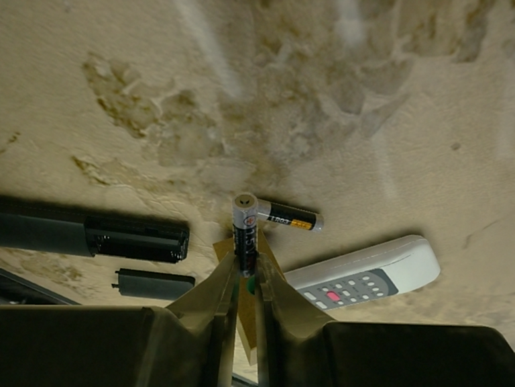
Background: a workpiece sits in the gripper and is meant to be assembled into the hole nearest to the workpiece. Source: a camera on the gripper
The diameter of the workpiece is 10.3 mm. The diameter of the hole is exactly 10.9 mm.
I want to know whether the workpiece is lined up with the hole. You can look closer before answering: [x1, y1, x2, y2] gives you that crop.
[160, 190, 290, 320]
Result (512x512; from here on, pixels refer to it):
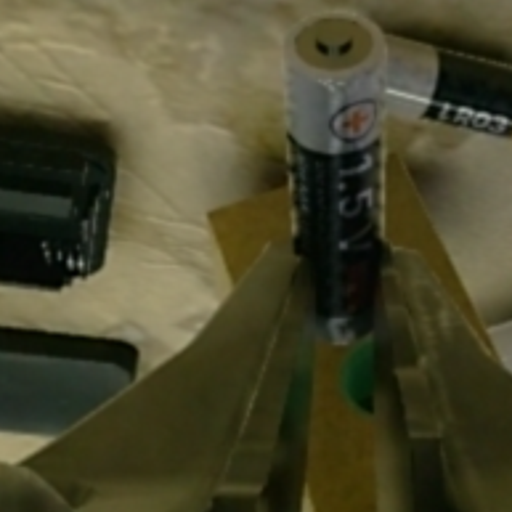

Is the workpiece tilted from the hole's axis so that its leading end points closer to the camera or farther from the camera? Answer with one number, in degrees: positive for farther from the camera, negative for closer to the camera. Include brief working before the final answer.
If it were straight, the workpiece would be seen about 28° from end-on
It's seen about 36° from end-on
Its tail end leans 36 - 28 = 8° farther from the camera, so its leading end points closer to the camera
Final answer: -8

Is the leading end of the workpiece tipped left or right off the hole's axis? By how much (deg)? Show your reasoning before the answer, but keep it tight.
Leading end at (340, 309)
30 mm back along its center line: (336, 136)
If it were straight, that would be at (340, 166)
The difference has a component of 5.8 px left
At about 9.69 px/mm, that's 5.8 / 9.69 = 0.6 mm
Its tail end leans asin(0.6 / 30) = 1° that way, so its leading end points right
Final answer: right, 1°

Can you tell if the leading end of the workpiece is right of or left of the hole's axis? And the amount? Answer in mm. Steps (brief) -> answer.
Leading end at (340, 309), hole at (385, 377)
Gap along the axis ≈ 23.0 mm
Pushed straight in, it lands at (339, 392)
Its miss has a component of 44.6 px left
Scale that way ≈ 7.41 px/mm
Offset = 44.6 / 7.41 = 6.0 mm
Final answer: left, 6.0 mm

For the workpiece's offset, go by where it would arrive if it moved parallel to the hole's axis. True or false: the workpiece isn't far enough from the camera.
True

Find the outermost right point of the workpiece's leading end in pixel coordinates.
(382, 310)

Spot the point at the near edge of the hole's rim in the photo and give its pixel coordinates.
(384, 416)

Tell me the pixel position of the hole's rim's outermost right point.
(425, 378)

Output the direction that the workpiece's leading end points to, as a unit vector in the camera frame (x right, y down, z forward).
[-0.01, 0.76, 0.65]

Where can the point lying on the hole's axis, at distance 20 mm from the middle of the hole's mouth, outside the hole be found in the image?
(389, 304)

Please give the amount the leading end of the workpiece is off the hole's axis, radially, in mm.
6.5 mm
